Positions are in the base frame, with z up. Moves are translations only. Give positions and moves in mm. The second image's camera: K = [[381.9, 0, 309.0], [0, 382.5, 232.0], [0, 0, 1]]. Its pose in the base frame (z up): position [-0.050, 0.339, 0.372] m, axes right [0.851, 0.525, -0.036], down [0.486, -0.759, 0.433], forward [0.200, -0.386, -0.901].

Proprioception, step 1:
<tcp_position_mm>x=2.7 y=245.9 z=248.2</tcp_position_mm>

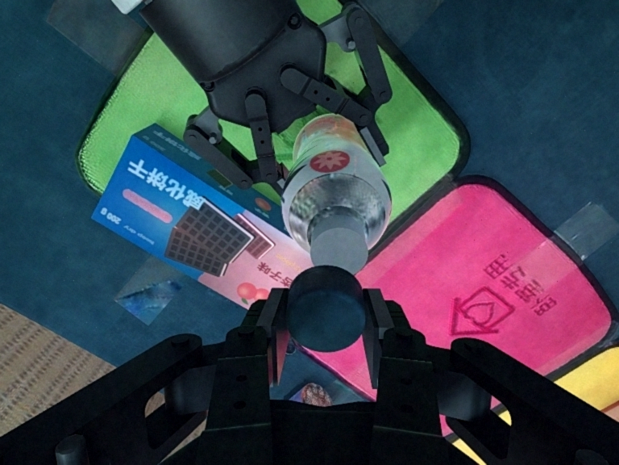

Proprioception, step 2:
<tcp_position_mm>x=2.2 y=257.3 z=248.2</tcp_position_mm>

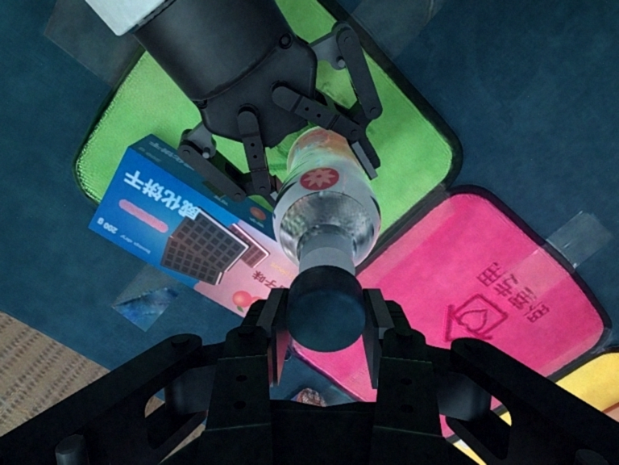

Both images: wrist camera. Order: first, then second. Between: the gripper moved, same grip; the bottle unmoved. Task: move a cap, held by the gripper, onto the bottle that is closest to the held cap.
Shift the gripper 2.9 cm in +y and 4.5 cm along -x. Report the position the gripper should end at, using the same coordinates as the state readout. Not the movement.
x=-42.8 y=286.3 z=248.2
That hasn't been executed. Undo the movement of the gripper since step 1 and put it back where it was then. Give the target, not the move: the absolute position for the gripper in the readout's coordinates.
x=2.7 y=245.9 z=248.2
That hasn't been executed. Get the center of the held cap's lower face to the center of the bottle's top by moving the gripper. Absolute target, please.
x=3.6 y=256.2 z=225.8
